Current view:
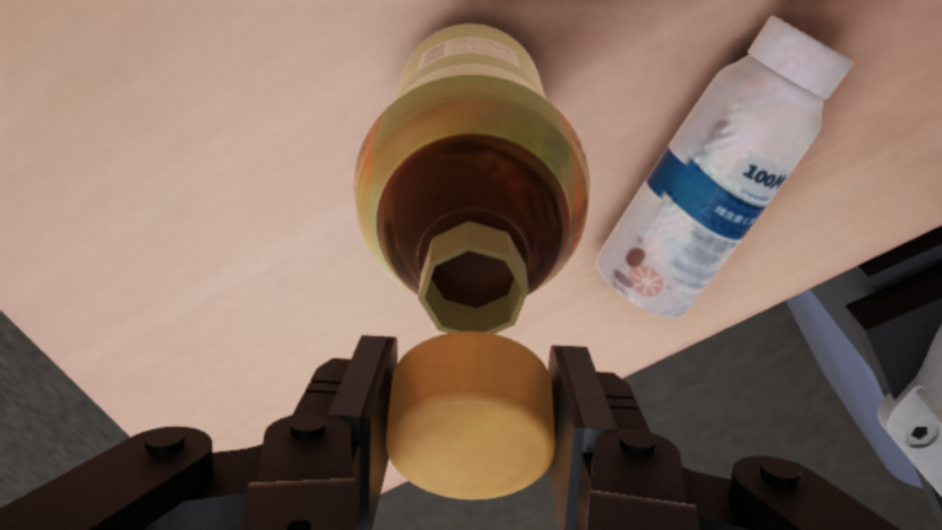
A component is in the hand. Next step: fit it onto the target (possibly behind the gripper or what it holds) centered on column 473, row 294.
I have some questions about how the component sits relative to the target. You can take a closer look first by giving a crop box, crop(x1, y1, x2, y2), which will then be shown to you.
crop(240, 150, 620, 530)
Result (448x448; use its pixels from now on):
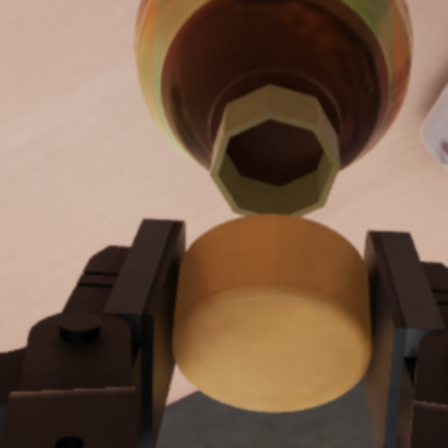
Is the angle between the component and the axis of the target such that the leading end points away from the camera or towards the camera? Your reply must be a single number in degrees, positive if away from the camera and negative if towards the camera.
-13
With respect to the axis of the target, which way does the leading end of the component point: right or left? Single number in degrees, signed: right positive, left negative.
+1
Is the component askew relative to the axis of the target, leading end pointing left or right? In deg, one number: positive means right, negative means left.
+1
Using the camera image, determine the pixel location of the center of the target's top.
[275, 170]
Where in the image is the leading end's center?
[273, 276]
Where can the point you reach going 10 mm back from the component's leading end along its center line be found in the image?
[271, 325]
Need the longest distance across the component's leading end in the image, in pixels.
189
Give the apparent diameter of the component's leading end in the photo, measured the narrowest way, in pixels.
126
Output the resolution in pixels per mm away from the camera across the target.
4.4
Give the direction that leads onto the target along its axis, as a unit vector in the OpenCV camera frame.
[0.00, -0.46, 0.89]
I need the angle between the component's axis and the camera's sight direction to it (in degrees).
49
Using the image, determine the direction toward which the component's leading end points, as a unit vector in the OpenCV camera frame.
[0.02, -0.64, 0.76]
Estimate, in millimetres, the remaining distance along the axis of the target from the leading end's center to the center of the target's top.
35.3 mm
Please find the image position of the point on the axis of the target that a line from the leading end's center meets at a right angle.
[275, 276]
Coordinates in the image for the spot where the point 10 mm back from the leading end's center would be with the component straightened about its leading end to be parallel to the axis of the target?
[273, 315]
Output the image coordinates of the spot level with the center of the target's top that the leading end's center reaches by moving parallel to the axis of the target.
[273, 170]
